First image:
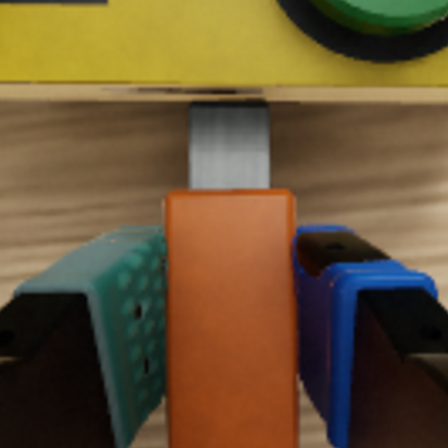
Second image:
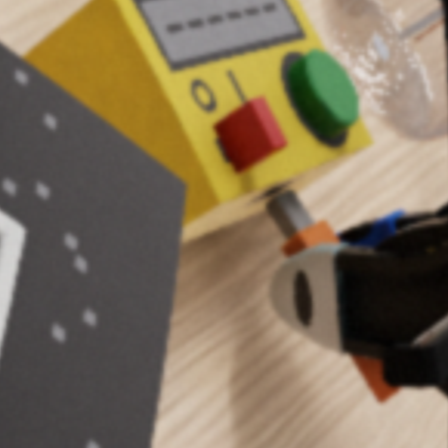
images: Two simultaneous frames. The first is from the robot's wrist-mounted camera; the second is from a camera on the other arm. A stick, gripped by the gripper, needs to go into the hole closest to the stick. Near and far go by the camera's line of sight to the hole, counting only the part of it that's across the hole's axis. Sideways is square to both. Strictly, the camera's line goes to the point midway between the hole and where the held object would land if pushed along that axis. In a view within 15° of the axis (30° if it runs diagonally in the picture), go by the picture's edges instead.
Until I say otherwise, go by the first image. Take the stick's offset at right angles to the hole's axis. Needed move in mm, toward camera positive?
2.7 mm
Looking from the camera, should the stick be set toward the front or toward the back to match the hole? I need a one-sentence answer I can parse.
It should be set toward the front.
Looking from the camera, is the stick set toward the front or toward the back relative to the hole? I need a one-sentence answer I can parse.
It is set toward the back.
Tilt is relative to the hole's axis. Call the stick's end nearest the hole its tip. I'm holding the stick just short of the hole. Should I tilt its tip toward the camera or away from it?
Toward the camera.
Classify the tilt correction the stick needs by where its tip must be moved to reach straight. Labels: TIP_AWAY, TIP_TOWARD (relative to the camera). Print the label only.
TIP_TOWARD
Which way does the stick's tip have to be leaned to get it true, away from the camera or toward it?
Toward
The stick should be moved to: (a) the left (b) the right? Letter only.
a
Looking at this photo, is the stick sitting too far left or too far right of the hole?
It's sitting too far right.
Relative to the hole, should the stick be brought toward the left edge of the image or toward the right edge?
It should be brought toward the left edge.
